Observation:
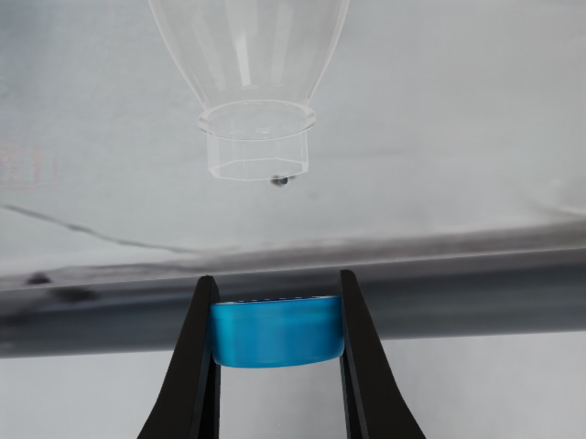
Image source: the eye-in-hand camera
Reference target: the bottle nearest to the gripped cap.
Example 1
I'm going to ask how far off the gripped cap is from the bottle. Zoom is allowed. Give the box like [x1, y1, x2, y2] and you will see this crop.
[110, 70, 460, 420]
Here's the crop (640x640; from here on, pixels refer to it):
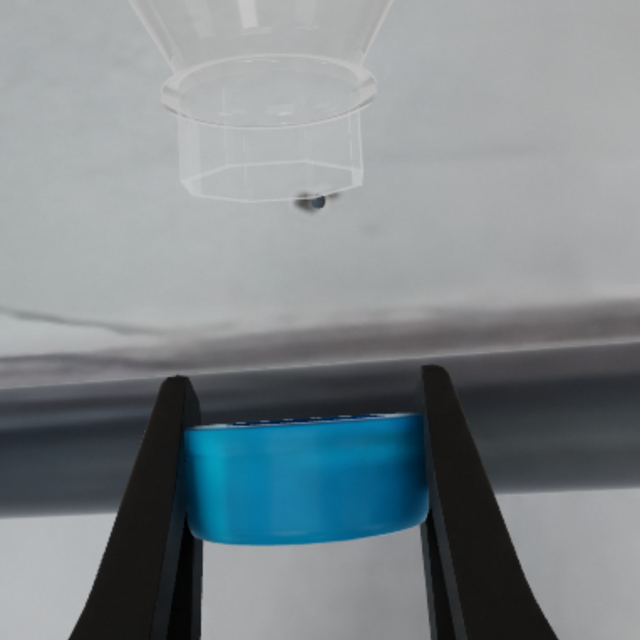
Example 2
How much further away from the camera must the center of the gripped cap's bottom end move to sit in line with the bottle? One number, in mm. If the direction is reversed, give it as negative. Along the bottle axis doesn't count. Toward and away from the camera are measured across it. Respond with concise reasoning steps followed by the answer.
Leading end at (303, 420), bottle at (274, 183)
Gap along the axis ≈ 33.7 mm
Pushed straight on, it lands at (290, 177)
Its miss has a component of 4.4 px toward the camera
Scale that way ≈ 1.57 px/mm
Offset = 4.4 / 1.57 = 2.8 mm
=> 2.8
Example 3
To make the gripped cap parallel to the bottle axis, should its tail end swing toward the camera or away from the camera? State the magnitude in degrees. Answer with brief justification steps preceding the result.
If it were straight, the gripped cap would be seen about 92° from end-on
It's seen about 91° from end-on
Its tail end leans 92 - 91 = 1° toward the camera, so its leading end points away from the camera
=> 1° away
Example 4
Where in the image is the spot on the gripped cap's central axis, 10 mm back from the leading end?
(308, 495)
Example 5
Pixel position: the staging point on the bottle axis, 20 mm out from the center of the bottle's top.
(281, 322)
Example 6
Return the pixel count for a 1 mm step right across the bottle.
7.0
